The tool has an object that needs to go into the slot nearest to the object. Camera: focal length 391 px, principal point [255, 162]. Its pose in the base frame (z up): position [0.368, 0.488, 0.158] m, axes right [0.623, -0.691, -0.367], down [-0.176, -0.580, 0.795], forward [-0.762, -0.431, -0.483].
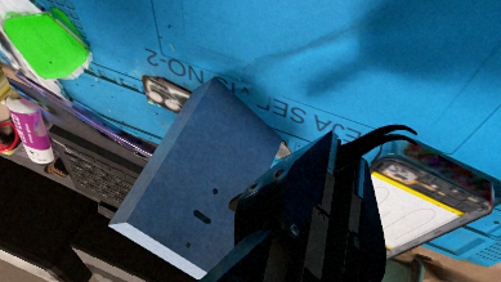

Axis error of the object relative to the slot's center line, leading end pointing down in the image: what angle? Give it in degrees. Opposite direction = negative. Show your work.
Leading end at [231, 208]
50 mm back along its center line: [297, 177]
If it were straight, that would be at [296, 198]
The difference has a component of 21.3 px up in the image
At about 2.24 px/mm, that's 21.3 / 2.24 = 9.5 mm
Its rear end leans asin(9.5 / 50) = 11° that way, so its leading end points down in the image
Answer: 11
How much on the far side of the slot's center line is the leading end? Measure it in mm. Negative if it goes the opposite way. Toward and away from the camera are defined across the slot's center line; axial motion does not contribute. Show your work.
Leading end at [231, 208], slot at [202, 217]
Gap along the axis ≈ 26.8 mm
Pushed straight in, it lands at [205, 212]
Its miss has a component of 3.8 px farther from the camera
Scale that way ≈ 1.46 px/mm
Offset = 3.8 / 1.46 = 2.6 mm
Answer: 2.6
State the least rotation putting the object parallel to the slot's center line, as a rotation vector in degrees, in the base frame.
[0, -11, -4]
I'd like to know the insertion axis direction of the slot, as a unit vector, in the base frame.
[-1.00, 0.00, 0.00]
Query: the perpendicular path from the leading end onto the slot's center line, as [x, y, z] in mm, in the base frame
[0.0, 0.4, 3.7]
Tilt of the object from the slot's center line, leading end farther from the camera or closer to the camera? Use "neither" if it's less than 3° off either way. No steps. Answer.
closer
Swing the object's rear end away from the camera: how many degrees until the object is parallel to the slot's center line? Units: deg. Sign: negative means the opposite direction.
-4
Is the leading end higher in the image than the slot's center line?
yes
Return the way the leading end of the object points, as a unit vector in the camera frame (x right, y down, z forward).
[-0.64, 0.36, 0.68]
